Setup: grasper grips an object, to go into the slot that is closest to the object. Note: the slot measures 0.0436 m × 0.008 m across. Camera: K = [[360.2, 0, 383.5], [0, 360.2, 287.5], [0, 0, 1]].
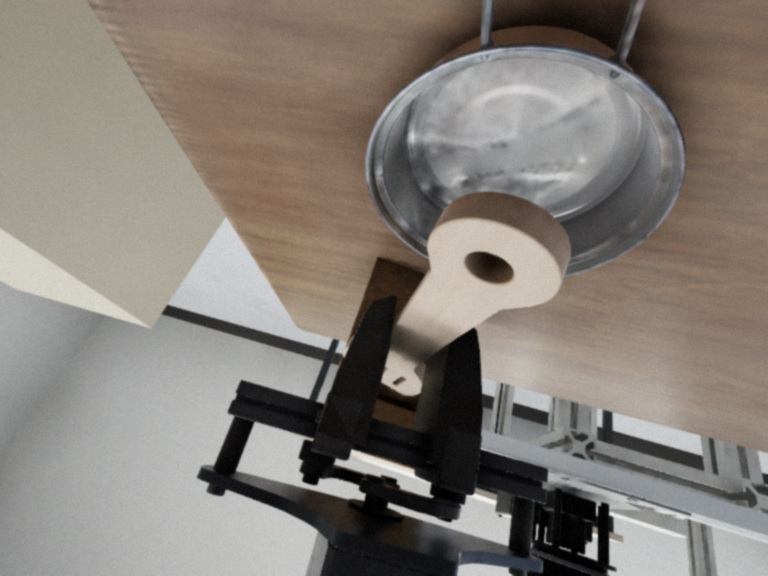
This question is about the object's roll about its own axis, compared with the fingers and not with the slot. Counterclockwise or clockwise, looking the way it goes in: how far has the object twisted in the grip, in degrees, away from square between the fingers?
clockwise, 13 degrees

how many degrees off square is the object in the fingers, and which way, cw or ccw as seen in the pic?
13° cw

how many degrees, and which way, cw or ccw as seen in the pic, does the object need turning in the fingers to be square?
13° ccw

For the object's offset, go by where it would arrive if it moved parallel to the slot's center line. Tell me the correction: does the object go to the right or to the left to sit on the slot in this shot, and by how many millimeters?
To the right, 7.1 millimeters

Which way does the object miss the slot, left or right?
left

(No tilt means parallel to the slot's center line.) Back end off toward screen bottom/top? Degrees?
Toward screen bottom, 4°

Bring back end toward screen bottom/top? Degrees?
Toward screen top, 4°

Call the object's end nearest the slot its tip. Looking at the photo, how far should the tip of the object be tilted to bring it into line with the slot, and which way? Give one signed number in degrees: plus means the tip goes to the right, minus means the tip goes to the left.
-2°

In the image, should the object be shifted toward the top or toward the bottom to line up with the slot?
Toward the bottom

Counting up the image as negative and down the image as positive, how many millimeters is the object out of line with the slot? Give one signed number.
-10.8 mm

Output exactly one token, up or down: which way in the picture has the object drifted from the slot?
up

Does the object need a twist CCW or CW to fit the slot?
It needs an 11° twist CCW.

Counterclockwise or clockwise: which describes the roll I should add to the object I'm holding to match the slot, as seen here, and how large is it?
Counterclockwise, 11°.

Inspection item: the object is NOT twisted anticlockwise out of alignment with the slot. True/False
True
